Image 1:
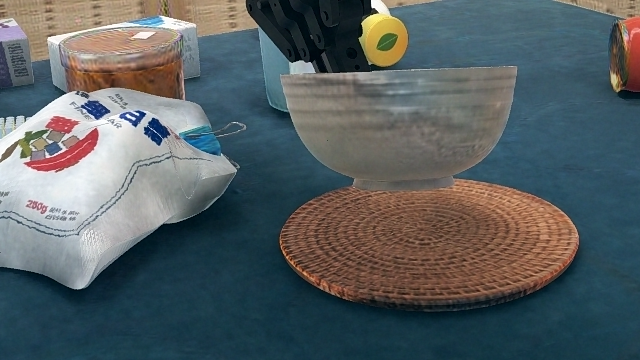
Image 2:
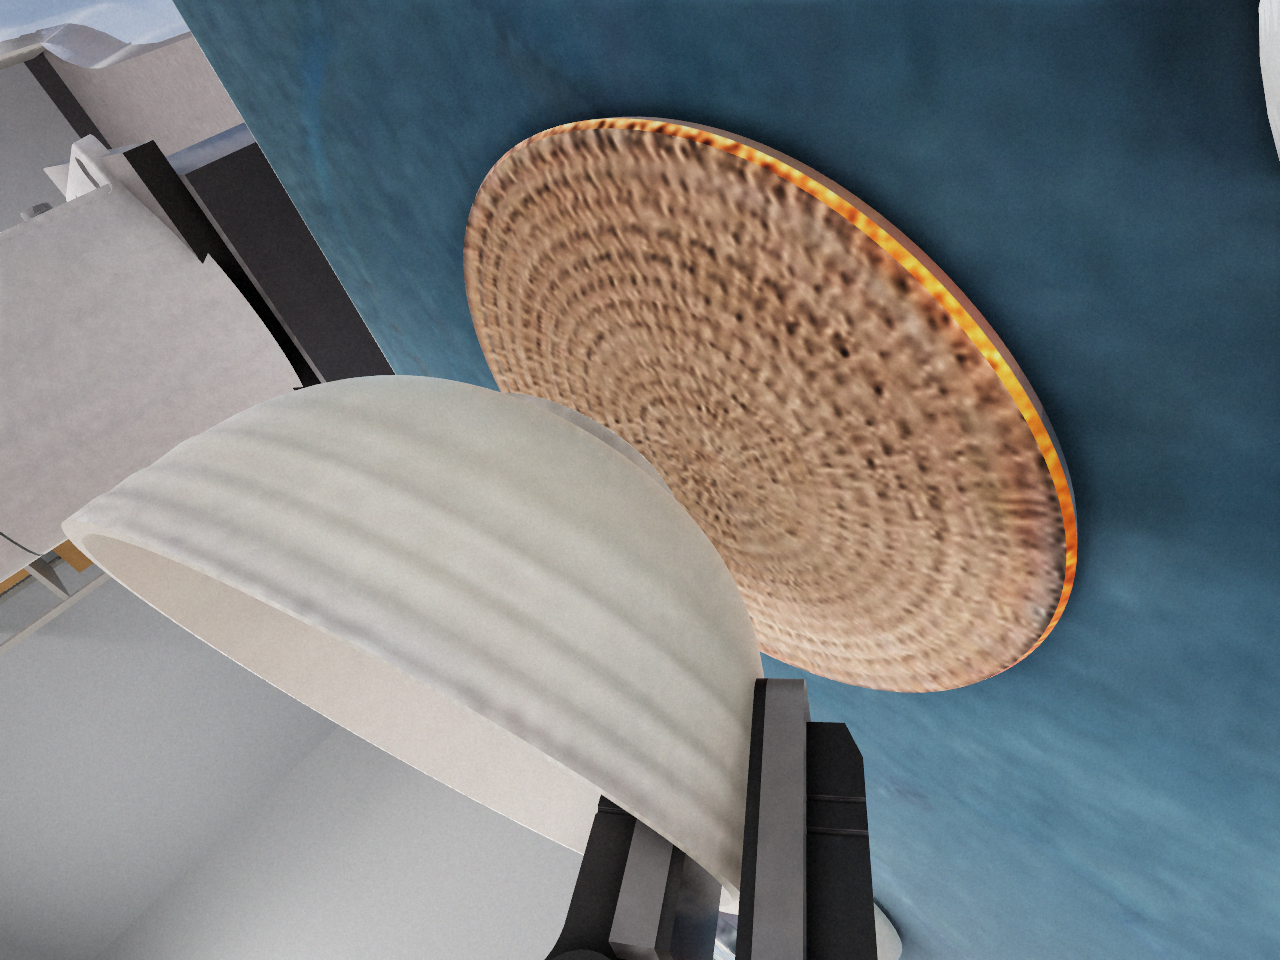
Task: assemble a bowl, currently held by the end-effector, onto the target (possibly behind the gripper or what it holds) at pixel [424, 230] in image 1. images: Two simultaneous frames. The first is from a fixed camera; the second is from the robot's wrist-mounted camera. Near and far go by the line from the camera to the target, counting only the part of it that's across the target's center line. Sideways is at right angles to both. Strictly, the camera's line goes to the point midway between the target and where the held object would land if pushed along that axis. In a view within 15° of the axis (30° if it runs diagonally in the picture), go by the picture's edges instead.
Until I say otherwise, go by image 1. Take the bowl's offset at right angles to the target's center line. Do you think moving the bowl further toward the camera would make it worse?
Yes

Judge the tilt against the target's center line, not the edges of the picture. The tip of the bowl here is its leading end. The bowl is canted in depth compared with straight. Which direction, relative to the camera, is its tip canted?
Toward the camera

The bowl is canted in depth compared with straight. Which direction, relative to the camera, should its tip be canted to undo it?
Away from the camera

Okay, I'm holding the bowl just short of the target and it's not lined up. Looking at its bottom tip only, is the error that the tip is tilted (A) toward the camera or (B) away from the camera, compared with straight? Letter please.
A

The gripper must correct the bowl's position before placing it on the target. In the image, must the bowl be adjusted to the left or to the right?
To the right
